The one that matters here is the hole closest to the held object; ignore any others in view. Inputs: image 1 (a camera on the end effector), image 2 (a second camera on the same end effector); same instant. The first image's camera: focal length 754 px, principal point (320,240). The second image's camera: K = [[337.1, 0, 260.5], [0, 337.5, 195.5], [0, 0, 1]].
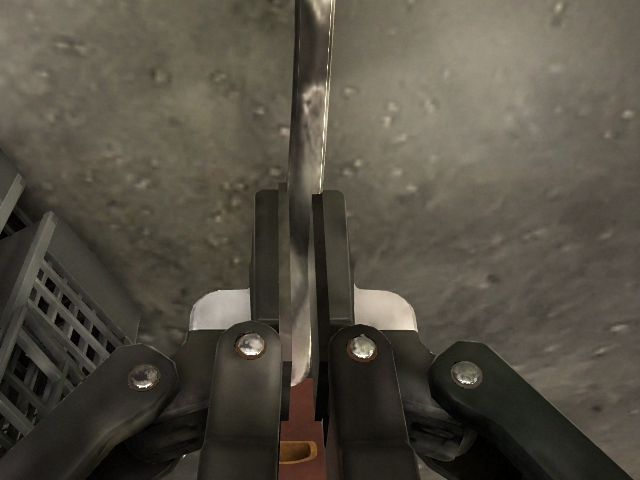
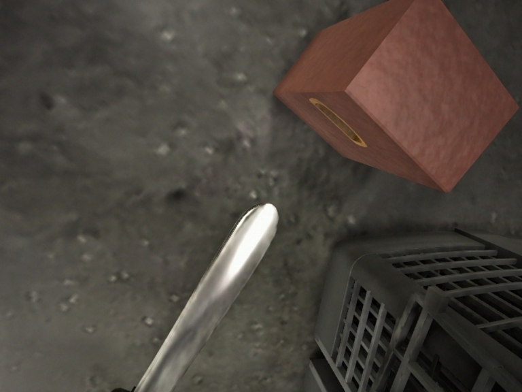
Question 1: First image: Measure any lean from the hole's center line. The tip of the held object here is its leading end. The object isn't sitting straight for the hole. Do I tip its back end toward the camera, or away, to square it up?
Away

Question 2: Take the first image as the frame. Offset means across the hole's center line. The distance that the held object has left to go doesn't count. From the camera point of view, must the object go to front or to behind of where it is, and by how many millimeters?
To front, 1.6 mm

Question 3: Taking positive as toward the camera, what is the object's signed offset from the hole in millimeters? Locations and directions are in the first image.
-1.6 mm
